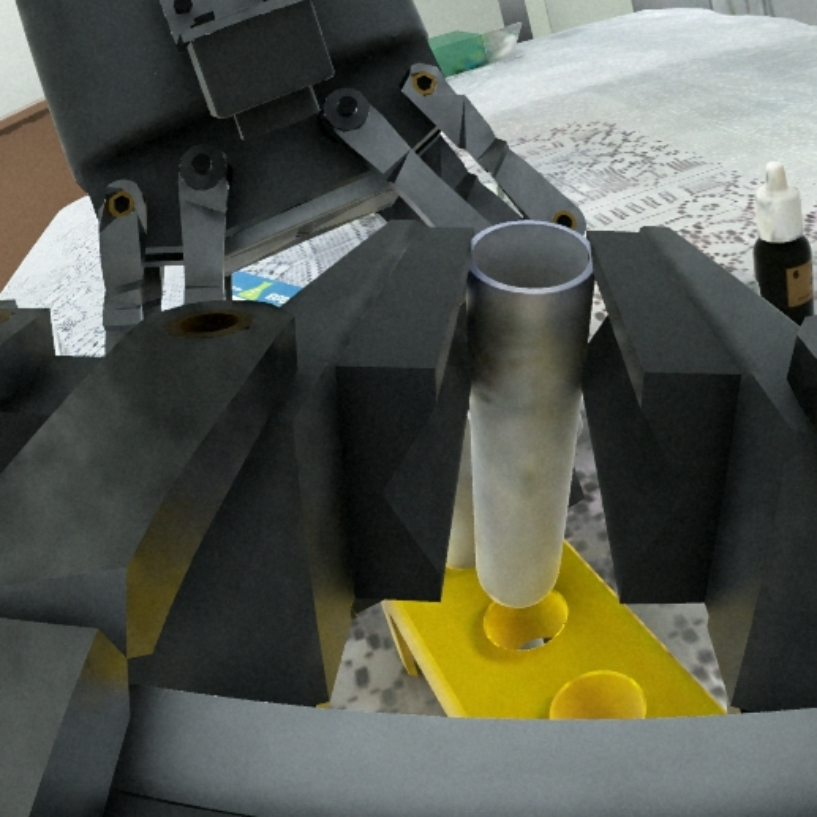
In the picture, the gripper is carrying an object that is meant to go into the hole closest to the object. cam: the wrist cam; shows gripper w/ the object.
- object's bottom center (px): [517, 582]
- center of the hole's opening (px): [525, 616]
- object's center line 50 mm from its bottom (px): [525, 400]
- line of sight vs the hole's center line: 41°
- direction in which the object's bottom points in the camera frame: [-0.02, 0.75, 0.66]
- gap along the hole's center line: 0.0051 m
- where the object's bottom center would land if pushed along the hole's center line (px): [522, 599]
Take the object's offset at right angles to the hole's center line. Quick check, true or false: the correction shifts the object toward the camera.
True
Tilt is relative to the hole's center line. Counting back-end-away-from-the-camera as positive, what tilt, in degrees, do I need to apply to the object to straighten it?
13 degrees
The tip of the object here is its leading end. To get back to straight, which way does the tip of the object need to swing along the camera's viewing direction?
Toward the camera
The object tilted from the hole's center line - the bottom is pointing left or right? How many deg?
left, 11°
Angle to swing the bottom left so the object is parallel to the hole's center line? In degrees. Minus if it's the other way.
-11
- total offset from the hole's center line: 0.0047 m
